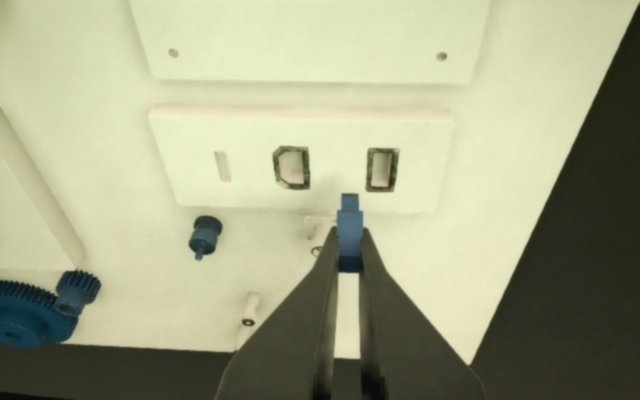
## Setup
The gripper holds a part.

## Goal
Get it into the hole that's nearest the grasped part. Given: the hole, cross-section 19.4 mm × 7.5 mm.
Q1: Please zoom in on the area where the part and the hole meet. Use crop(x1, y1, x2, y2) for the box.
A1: crop(230, 160, 430, 360)
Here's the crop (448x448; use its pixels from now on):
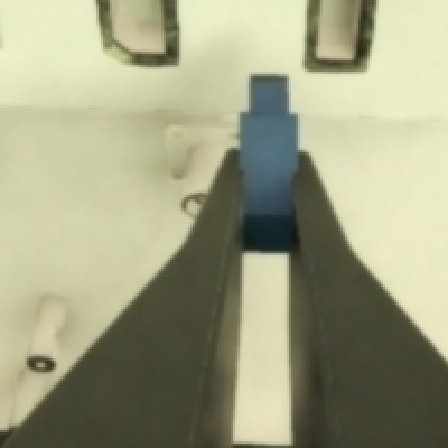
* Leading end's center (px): (267, 112)
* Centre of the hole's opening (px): (338, 25)
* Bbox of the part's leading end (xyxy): [248, 74, 288, 148]
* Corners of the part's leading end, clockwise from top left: (249, 74), (288, 74), (284, 148), (248, 147)
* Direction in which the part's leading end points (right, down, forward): [0.05, -0.71, 0.70]
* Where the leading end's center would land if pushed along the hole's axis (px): (270, 33)
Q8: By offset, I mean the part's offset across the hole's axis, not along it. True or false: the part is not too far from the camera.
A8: False
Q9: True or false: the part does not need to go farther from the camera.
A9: True
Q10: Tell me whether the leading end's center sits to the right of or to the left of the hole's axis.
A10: Left
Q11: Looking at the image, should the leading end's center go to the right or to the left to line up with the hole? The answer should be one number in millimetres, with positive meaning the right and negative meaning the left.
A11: 12.6
